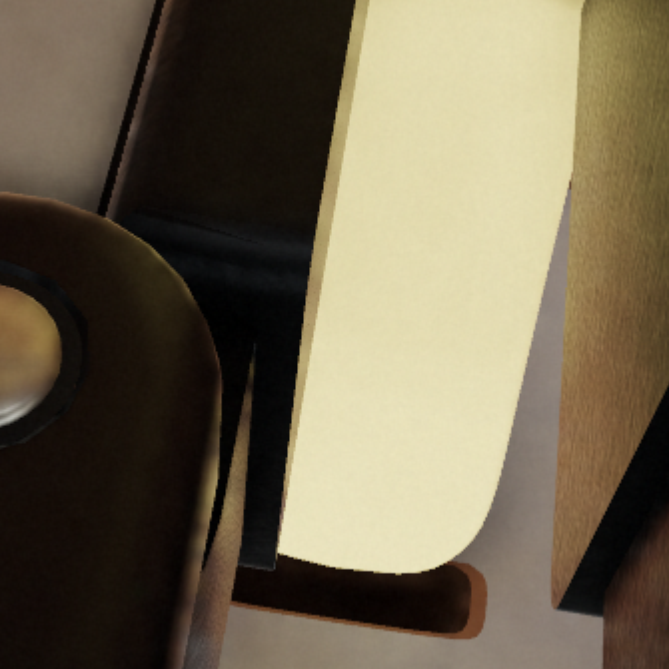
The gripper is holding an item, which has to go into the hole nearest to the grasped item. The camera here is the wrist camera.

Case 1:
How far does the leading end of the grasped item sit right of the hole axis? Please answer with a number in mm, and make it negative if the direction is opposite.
0.1
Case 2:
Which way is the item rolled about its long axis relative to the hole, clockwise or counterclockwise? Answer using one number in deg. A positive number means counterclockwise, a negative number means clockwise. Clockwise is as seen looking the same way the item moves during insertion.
-1
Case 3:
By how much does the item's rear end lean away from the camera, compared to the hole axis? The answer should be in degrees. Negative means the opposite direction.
4
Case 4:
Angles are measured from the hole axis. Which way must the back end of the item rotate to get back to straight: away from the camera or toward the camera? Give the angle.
Toward the camera, 4°
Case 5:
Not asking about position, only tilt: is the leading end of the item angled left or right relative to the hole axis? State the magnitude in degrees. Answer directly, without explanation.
right, 1 degree
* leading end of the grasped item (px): [339, 555]
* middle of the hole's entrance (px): [332, 581]
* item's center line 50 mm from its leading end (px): [400, 212]
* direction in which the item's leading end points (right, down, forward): [-0.03, 0.58, 0.82]
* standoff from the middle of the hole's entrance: 6.9 mm
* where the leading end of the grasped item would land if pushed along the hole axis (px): [333, 582]
